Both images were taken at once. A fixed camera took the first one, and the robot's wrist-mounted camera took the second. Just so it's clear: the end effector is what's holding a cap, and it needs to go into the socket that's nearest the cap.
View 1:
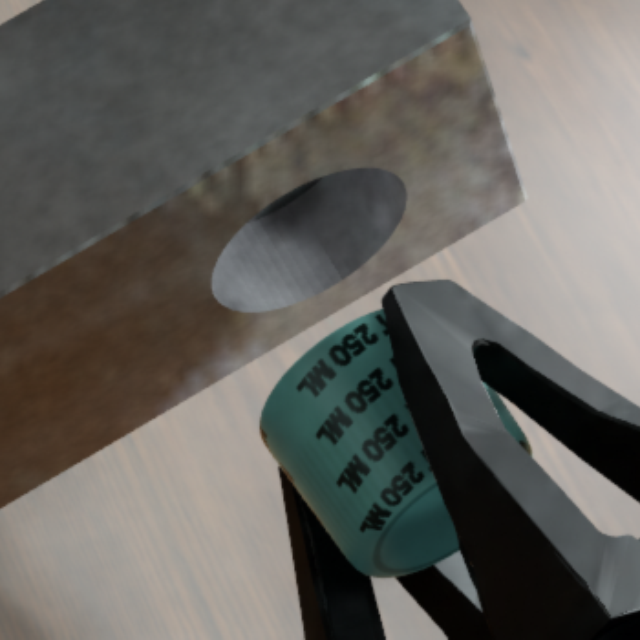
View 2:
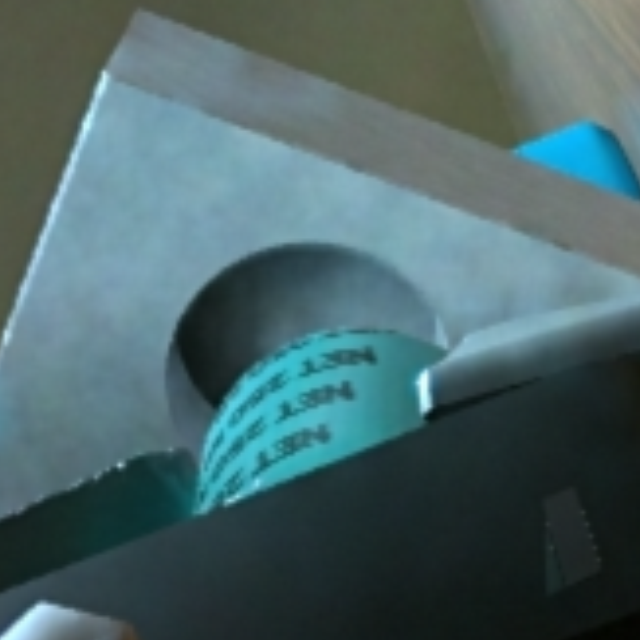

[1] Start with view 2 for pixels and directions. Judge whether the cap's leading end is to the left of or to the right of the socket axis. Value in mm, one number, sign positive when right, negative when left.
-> 5
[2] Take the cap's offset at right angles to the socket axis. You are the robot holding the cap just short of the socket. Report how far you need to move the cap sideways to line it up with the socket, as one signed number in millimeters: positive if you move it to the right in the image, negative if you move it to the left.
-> -5 mm
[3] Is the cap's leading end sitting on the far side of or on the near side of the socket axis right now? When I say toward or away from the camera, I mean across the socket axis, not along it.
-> far side
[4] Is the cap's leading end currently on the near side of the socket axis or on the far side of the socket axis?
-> far side
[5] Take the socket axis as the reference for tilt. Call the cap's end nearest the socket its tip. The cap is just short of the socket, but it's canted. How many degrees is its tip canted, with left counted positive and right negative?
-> -4°
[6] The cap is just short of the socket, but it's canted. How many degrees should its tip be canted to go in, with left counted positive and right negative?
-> +4°
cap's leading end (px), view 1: [349, 373]
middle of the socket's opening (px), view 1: [310, 241]
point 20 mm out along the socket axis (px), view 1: [371, 341]
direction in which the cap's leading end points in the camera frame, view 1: [-0.52, -0.71, 0.48]
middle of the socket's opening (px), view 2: [308, 377]
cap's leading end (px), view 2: [363, 471]
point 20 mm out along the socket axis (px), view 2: [312, 457]
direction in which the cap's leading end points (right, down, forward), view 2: [0.02, -0.21, 0.98]
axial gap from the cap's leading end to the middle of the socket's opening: 22 mm
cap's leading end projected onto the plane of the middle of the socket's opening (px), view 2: [353, 381]
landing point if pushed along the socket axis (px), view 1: [283, 262]
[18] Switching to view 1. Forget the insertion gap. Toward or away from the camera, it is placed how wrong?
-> Too far away from the camera
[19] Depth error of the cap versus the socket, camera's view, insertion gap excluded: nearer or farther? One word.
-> farther
